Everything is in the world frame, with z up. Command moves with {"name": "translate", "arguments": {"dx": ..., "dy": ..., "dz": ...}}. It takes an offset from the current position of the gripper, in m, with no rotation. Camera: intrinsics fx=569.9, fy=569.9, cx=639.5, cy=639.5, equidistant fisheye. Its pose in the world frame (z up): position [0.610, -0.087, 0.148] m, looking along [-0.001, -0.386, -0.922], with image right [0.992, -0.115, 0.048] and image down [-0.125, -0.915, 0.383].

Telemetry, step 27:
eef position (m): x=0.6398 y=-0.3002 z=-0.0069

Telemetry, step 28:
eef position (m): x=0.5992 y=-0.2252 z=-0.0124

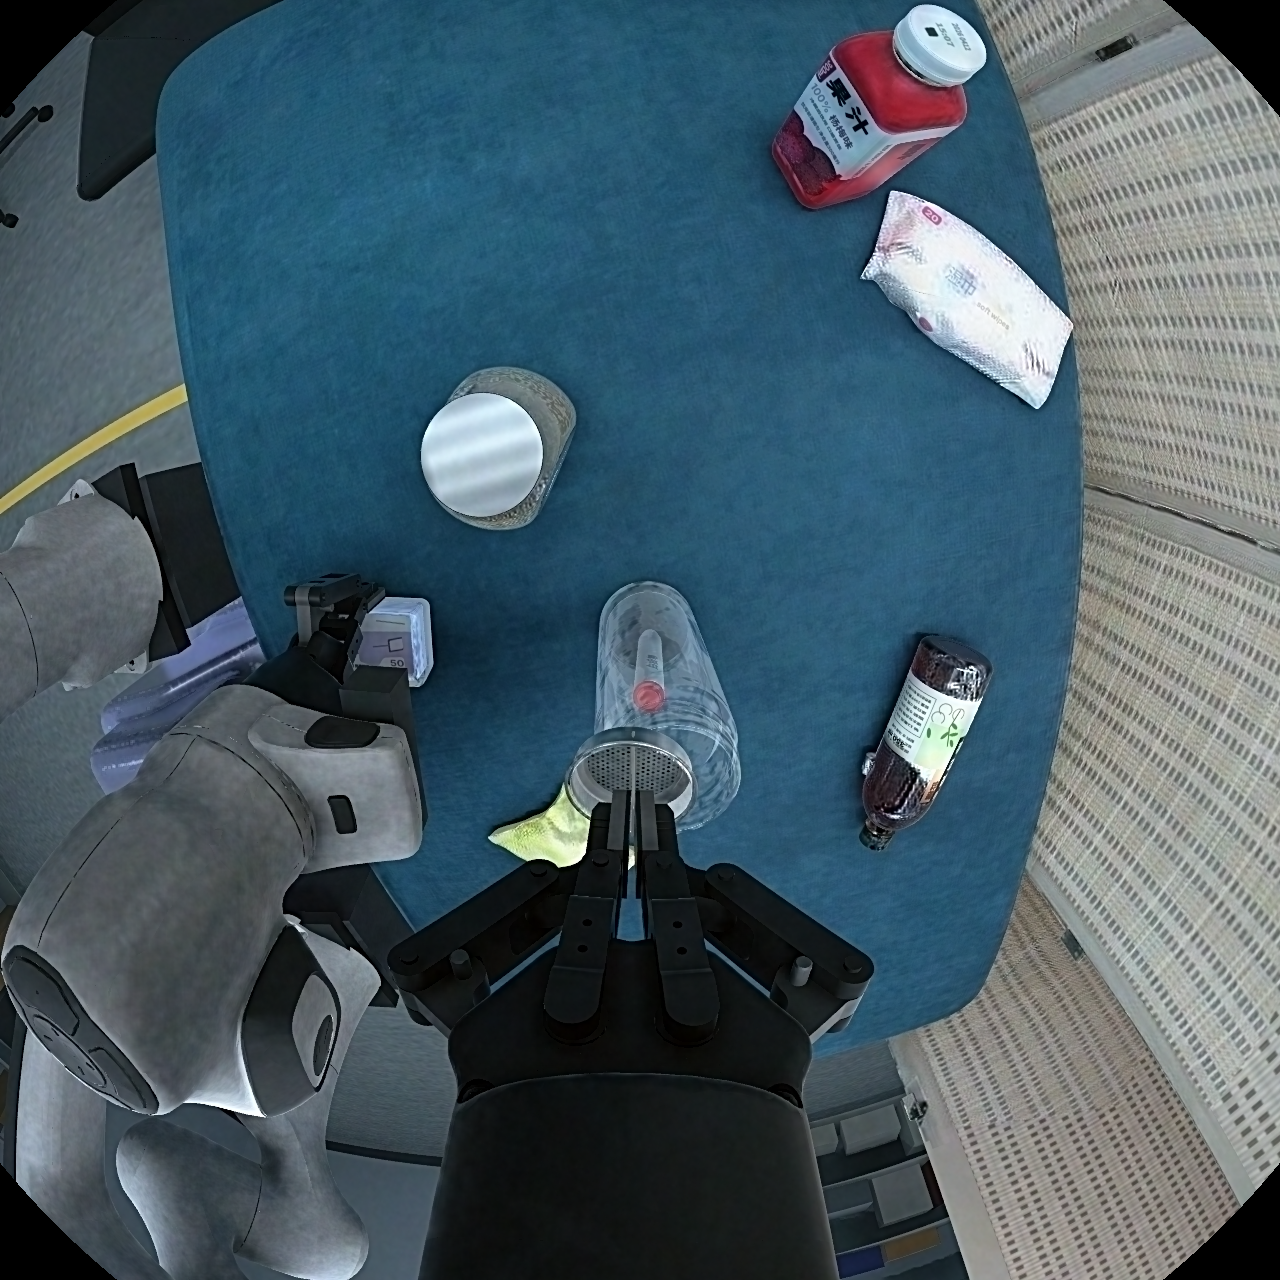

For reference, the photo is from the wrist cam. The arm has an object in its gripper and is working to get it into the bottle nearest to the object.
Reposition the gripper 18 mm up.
{"name": "translate", "arguments": {"dx": 0.0000, "dy": 0.0000, "dz": 0.0180}}

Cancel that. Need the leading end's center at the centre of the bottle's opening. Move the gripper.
{"name": "translate", "arguments": {"dx": 0.0148, "dy": -0.0157, "dz": -0.0062}}

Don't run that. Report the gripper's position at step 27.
x=0.6398 y=-0.3002 z=-0.0069
